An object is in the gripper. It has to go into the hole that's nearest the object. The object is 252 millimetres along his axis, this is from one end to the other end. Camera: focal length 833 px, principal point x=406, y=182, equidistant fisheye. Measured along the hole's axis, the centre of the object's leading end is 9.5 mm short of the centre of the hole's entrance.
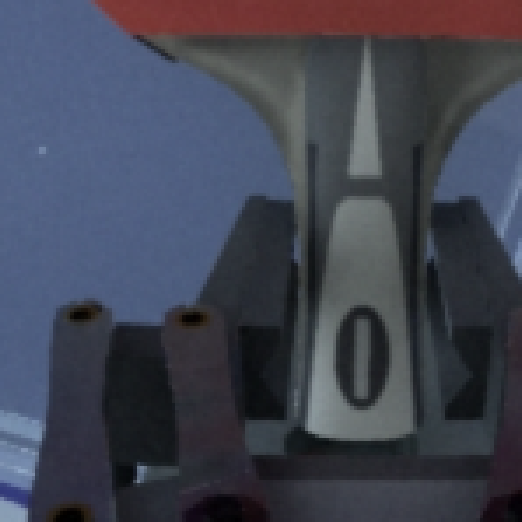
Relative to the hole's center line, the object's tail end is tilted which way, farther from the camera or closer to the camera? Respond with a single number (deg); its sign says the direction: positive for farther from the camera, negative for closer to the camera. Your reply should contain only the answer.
-4

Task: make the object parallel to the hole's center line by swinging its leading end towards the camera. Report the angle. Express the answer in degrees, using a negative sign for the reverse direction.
4

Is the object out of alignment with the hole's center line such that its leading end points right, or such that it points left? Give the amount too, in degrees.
0°

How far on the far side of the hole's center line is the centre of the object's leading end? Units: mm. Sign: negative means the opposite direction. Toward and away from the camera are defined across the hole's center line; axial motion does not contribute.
1.5

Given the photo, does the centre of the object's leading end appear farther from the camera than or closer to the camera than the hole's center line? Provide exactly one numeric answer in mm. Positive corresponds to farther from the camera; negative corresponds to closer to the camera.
1.5

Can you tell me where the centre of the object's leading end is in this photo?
x=361, y=412

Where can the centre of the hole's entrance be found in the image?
x=351, y=444

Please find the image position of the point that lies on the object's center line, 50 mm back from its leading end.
x=363, y=244

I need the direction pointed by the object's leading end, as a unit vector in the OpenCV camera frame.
[-0.04, 0.92, 0.40]

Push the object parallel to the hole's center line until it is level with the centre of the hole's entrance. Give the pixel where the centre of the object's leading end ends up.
x=361, y=441

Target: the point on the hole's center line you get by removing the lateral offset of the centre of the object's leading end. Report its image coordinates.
x=351, y=416
